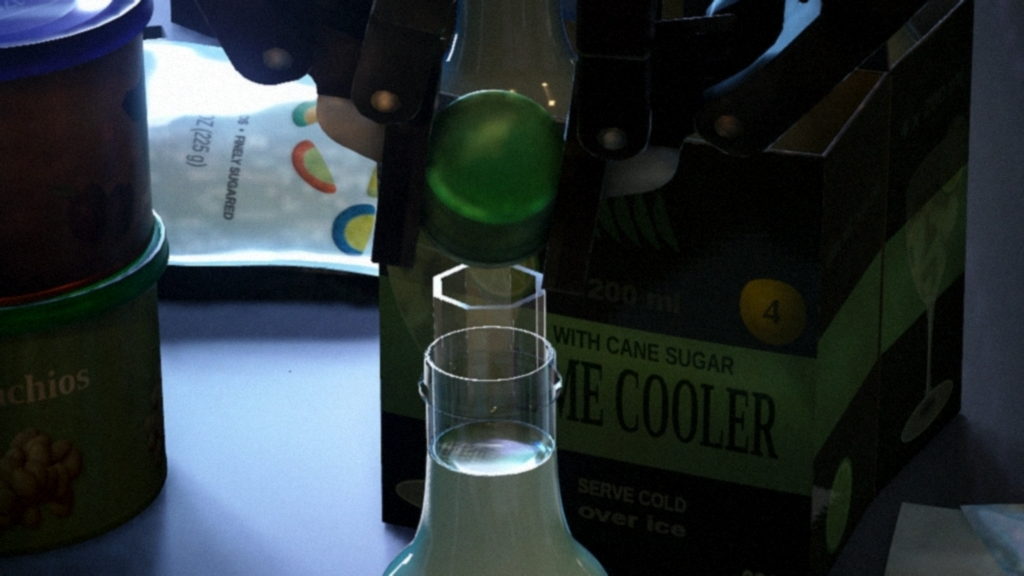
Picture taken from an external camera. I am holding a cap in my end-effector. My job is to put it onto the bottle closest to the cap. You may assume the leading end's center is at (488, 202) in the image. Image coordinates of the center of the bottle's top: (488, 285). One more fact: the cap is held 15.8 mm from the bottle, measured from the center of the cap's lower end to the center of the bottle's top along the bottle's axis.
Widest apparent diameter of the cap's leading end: 149 px
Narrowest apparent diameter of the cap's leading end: 135 px
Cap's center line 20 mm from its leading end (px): (495, 153)
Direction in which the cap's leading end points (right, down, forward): [-0.06, 0.39, 0.92]
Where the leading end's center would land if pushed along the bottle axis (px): (489, 285)
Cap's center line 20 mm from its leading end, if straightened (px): (486, 94)
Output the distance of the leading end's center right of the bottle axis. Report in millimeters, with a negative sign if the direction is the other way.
0.2
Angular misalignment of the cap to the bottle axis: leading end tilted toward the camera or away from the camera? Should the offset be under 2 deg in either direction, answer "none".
Away
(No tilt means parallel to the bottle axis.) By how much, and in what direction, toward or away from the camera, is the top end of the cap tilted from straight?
42° toward the camera
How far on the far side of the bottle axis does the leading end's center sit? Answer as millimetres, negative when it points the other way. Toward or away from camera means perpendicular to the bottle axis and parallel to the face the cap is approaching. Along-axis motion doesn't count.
0.0
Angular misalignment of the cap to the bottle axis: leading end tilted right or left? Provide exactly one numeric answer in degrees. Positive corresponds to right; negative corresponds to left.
-4
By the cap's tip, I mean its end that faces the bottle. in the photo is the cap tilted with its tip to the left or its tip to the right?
left
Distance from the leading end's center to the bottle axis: 0.2 mm
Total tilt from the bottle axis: 43 deg
